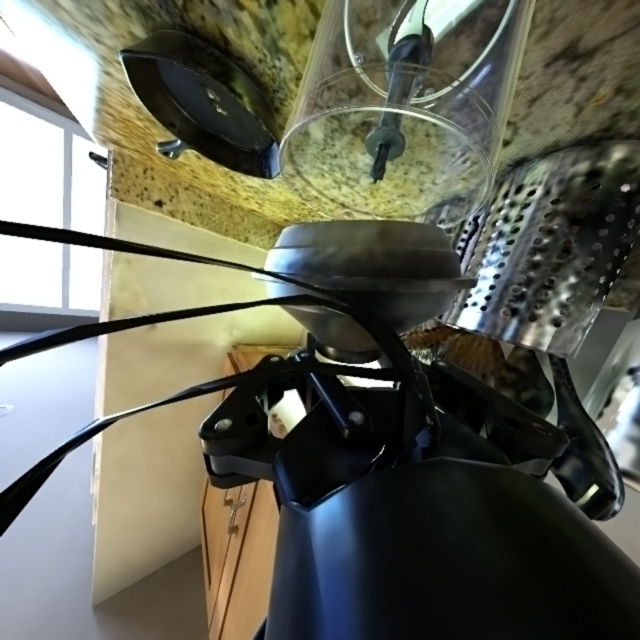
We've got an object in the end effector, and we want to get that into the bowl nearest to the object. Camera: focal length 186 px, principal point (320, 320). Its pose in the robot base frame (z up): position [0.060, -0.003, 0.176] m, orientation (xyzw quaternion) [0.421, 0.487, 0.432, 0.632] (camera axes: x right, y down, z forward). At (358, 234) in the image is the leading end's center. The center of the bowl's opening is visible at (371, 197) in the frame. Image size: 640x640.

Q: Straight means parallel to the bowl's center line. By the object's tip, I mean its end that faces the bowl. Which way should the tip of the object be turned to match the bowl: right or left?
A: Right
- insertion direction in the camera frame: [0.25, -0.95, -0.17]
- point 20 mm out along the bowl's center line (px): (363, 225)
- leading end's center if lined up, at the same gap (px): (359, 240)
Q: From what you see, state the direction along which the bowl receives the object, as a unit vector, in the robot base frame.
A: [0.00, 0.00, -1.00]
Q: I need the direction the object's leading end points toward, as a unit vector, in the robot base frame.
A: [-0.17, -0.20, -0.97]
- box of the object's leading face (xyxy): [282, 218, 446, 242]
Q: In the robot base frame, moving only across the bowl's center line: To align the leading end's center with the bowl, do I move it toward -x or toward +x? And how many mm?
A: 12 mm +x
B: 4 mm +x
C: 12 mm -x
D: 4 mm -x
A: A
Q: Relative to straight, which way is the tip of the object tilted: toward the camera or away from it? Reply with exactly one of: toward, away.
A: toward
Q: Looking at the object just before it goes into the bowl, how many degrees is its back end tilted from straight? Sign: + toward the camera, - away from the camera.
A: -9°
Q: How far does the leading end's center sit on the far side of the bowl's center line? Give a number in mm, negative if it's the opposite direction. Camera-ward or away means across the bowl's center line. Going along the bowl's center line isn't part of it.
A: -12
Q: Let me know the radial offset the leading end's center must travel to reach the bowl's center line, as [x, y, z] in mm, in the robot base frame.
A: [12.2, 1.6, 0.0]
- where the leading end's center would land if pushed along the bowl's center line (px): (371, 187)
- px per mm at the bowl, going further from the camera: 0.7
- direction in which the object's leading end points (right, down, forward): [0.03, -0.95, -0.31]
